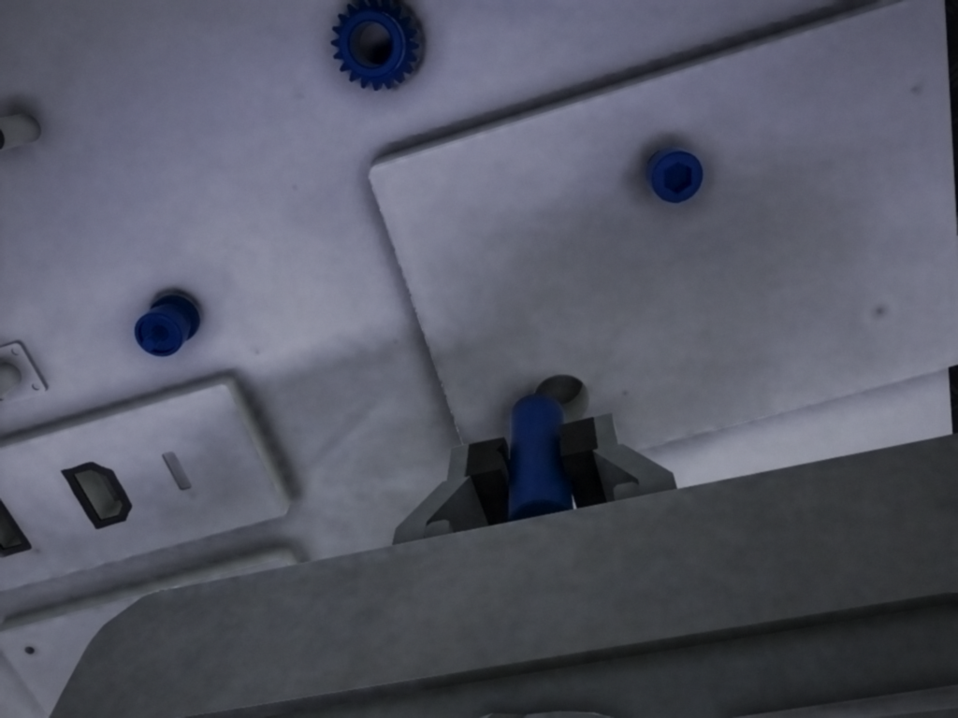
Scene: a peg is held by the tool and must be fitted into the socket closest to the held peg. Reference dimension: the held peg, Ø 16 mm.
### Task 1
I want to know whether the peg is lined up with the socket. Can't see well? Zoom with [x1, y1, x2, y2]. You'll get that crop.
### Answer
[410, 320, 660, 570]
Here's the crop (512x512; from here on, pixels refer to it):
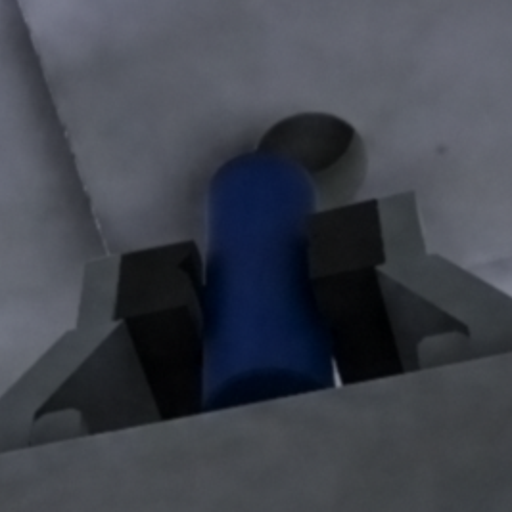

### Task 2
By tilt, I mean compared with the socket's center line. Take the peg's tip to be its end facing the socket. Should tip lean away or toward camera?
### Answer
away

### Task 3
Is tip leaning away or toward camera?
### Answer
toward

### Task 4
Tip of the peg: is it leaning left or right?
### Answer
Right.

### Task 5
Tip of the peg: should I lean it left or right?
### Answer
Left.

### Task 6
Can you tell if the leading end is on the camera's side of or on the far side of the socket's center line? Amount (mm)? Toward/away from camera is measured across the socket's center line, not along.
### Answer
1 mm to the far side

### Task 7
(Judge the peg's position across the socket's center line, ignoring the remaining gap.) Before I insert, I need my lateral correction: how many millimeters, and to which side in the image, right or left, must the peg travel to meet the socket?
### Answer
8 mm, right

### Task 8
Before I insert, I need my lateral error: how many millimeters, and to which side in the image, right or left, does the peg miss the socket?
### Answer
8 mm, left

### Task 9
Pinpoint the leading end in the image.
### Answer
(261,196)

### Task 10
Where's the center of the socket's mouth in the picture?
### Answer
(310,165)

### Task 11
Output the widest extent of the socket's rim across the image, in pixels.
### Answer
115

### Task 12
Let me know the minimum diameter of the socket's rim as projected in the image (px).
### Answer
101

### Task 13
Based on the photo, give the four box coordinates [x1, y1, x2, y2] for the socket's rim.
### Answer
[253, 113, 366, 214]

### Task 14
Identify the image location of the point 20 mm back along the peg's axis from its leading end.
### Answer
(264,278)

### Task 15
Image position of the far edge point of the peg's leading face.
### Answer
(272,241)

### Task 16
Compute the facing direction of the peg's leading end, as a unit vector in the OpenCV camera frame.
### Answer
[0.05, -0.48, 0.87]

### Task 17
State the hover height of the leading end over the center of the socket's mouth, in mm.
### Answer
5

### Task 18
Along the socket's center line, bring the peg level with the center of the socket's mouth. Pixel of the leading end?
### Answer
(258,181)

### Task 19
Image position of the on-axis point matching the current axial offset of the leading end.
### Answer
(313,179)
